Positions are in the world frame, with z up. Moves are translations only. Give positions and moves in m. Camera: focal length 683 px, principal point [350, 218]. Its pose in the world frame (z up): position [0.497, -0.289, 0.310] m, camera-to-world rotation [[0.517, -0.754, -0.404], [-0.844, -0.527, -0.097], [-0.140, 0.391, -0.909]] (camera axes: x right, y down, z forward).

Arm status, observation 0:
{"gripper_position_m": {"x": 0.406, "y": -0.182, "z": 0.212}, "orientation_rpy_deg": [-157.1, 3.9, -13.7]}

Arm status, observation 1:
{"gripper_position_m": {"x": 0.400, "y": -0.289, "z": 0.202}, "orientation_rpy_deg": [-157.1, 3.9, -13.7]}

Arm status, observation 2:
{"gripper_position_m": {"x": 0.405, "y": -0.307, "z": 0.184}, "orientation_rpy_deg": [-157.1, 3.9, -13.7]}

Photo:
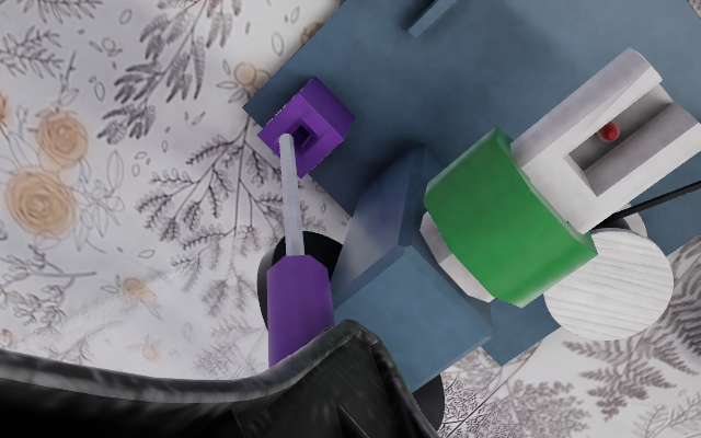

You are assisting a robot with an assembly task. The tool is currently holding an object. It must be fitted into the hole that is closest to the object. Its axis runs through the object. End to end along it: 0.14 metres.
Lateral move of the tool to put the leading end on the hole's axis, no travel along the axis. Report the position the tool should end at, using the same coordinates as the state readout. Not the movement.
{"x": 0.398, "y": -0.310, "z": 0.184}

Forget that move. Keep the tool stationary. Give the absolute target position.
{"x": 0.405, "y": -0.307, "z": 0.184}
